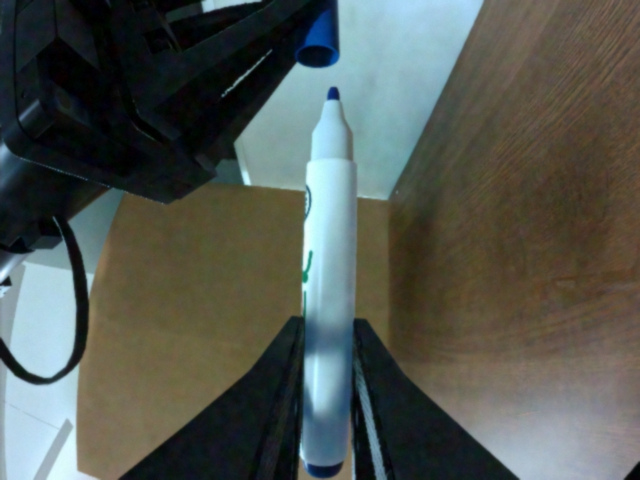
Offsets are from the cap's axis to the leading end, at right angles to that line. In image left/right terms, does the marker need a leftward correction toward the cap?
Yes

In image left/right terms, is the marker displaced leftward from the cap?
No

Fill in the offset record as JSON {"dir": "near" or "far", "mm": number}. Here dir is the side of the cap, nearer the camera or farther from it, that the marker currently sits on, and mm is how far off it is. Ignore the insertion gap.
{"dir": "far", "mm": 1}

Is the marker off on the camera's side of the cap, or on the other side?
the other side
